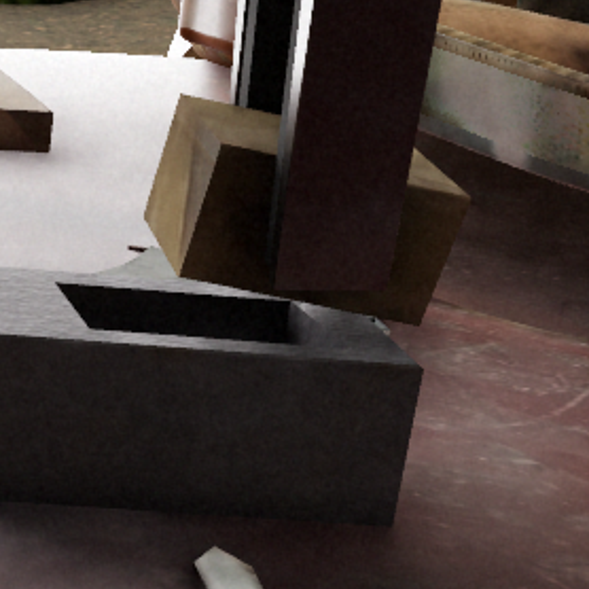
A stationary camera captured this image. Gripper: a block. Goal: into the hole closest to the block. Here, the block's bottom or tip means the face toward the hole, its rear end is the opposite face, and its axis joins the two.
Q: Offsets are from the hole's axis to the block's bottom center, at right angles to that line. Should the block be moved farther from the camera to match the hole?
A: No
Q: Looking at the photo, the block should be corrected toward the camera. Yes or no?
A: Yes
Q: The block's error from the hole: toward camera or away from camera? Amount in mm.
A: Away from camera, 11.7 mm.
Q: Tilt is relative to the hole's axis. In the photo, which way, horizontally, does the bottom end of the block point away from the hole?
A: Left
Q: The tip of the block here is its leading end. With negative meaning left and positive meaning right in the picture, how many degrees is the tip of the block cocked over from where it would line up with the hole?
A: -9°
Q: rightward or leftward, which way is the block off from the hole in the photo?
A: rightward
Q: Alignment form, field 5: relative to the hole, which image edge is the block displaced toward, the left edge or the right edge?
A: Right edge
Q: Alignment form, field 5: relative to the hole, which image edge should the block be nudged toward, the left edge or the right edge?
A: Left edge
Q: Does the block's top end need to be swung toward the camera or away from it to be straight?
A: The top end needs to be swung away from the camera.
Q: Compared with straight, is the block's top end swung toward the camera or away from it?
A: The top end is swung toward the camera.
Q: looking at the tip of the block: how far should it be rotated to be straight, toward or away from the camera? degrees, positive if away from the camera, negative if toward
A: -7°
